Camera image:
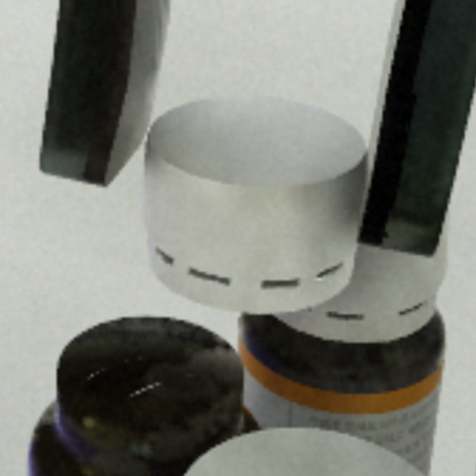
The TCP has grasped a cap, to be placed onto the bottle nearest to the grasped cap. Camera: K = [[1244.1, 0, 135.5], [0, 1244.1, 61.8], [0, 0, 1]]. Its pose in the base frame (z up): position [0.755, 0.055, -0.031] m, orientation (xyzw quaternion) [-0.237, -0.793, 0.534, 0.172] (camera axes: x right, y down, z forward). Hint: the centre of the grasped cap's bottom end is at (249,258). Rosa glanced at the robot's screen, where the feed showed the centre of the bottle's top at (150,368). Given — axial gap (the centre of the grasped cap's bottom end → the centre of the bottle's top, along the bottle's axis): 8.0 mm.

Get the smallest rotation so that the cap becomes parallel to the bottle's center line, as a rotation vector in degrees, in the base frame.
[0, 0, 0]
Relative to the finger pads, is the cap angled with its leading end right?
yes
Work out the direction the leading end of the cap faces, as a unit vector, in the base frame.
[0.00, 0.01, -1.00]
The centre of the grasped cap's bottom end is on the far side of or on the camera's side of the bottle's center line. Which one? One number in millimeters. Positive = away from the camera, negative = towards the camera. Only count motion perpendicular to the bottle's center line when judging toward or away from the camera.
8.2
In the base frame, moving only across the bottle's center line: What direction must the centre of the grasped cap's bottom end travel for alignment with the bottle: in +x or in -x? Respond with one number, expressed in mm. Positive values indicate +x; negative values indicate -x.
12.4
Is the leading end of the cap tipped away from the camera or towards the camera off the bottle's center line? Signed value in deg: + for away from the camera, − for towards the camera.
-0.3
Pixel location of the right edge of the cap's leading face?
(353,263)
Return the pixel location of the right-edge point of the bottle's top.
(245,373)
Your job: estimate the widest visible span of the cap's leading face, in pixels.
206
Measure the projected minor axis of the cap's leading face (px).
105
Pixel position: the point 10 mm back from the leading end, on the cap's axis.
(254,168)
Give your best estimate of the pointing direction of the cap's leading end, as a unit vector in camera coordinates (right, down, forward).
[-0.02, 0.93, 0.36]
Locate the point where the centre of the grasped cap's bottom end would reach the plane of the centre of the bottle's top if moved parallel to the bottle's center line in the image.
(245,325)
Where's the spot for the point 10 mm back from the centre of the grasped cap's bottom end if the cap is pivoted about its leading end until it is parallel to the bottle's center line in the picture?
(254,169)
